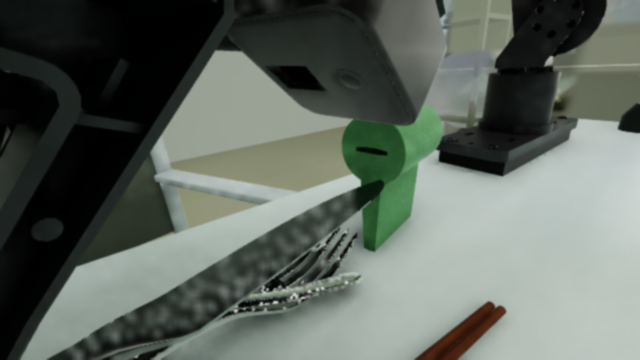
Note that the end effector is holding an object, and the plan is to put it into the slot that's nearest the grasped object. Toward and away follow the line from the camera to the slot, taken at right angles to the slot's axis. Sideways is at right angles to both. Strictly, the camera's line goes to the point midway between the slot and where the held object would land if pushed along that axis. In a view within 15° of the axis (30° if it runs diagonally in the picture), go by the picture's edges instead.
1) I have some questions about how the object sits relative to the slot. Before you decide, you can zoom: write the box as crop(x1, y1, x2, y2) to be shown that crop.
crop(320, 80, 500, 260)
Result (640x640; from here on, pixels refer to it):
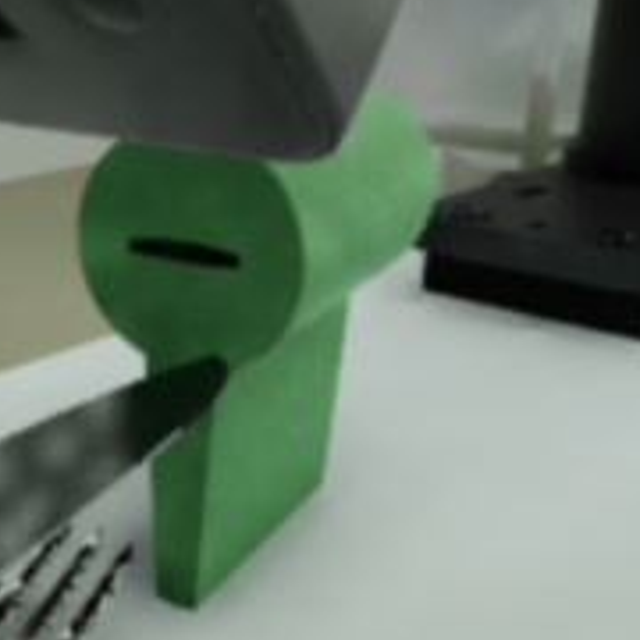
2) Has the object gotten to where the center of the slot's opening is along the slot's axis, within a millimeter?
no
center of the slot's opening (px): [181, 251]
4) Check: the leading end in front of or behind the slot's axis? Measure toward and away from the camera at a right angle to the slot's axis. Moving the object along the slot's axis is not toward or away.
in front
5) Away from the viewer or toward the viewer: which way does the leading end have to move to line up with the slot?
away
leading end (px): [221, 358]
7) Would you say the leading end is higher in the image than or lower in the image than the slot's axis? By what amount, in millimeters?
15.0 mm lower
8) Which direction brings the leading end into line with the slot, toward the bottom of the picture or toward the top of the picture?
up
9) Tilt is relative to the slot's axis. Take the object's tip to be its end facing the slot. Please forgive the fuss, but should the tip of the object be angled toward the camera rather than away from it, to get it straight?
No
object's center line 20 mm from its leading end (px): [135, 413]
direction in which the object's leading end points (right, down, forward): [0.65, -0.32, 0.69]
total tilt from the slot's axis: 2 degrees
